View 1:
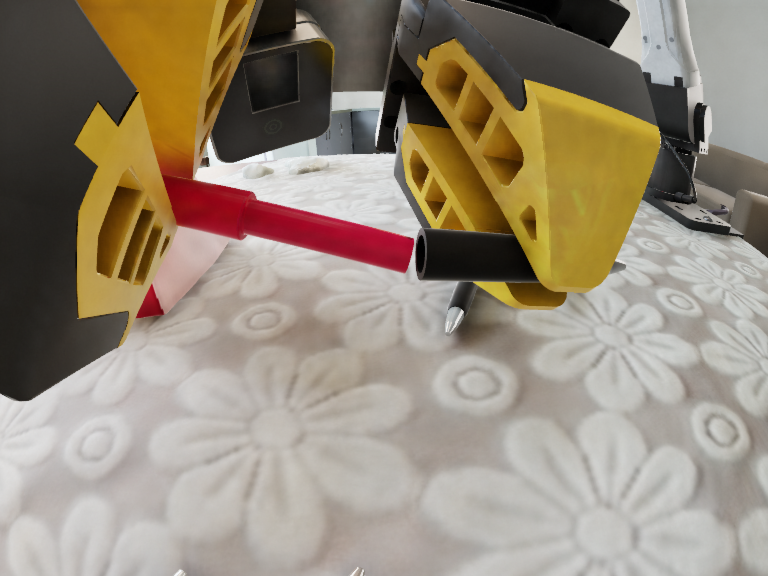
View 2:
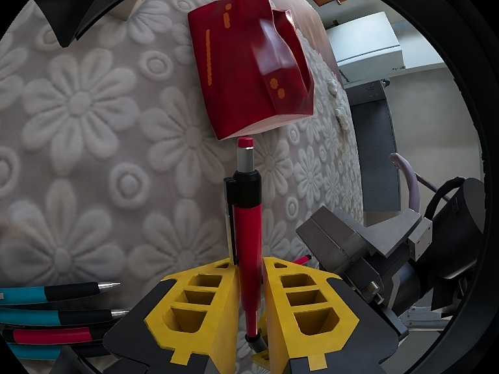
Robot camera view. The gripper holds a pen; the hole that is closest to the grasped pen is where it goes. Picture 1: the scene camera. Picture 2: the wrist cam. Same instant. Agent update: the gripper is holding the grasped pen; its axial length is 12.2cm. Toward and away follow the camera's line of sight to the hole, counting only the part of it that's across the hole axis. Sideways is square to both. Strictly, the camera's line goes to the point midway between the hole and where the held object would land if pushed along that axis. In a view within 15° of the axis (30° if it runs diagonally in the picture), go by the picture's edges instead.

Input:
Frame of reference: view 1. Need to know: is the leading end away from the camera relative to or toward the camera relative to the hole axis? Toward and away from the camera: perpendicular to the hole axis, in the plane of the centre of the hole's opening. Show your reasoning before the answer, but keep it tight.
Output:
View 1: leading end at [409, 256], hole at [420, 254]
View 2: leading end at [252, 332], hole at [252, 336]
Let g be the gap along the axis, d the offset away from view 1's camera, and s the offset downward in view 1
s ≈ 0.5 mm
In view 1 it looks 2.3 mm out along the axis: 0.97 g + 0.23 d = 2.3
In view 2 it looks 1.1 mm across the axis (right is positive): 0.68 d - 0.73 s = 1.1
Solving: g = 1.9 mm, d = 2.2 mm
So: Away

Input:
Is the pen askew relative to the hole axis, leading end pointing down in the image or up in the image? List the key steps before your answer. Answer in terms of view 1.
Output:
Leading end at [409, 256]
50 mm back along its center line: [188, 203]
If it were straight, that would be at [174, 252]
The difference has a component of 50.0 px up in the image
At about 4.6 px/mm, that's 50.0 / 4.6 = 10.9 mm
Its rear end leans asin(10.9 / 50) = 13° that way, so its leading end points down in the image
So: Down

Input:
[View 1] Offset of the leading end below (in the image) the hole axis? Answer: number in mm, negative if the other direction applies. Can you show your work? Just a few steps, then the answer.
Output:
Leading end at [409, 256], hole at [420, 254]
Gap along the axis ≈ 1.9 mm
Pushed straight in, it lands at [418, 256]
Its miss has a component of 2.3 px down in the image
Scale that way ≈ 4.91 px/mm
Offset = 2.3 / 4.91 = 0.5 mm
So: 0.5

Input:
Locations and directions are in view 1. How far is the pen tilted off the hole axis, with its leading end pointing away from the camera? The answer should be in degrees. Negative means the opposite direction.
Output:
-4

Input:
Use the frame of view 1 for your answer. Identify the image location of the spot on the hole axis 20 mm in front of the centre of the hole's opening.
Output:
[319, 251]

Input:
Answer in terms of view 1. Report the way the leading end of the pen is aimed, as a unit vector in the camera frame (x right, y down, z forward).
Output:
[0.97, 0.24, 0.07]

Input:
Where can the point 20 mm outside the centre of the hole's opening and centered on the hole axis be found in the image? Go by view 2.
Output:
[244, 323]

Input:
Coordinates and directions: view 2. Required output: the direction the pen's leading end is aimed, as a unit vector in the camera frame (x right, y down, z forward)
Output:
[0.03, 0.93, 0.36]

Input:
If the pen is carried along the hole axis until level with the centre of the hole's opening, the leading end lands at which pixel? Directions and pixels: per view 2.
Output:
[252, 333]

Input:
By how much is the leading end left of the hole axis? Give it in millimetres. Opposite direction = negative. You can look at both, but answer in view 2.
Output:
-1.1

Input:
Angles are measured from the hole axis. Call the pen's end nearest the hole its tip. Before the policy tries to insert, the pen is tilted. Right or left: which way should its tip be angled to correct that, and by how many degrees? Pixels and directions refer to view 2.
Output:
Right, 12 degrees

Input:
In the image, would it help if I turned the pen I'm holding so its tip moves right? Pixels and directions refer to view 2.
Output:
Yes
